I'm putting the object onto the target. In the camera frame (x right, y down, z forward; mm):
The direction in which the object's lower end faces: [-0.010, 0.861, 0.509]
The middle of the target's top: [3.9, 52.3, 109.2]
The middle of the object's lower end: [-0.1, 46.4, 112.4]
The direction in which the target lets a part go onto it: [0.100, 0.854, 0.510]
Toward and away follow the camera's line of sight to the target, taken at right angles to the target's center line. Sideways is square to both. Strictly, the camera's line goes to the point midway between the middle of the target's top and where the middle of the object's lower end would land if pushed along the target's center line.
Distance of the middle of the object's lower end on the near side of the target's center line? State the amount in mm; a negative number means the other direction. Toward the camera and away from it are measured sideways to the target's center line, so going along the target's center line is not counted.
-6.2

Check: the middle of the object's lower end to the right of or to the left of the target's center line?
Left

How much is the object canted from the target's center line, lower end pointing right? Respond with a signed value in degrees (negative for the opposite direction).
-6
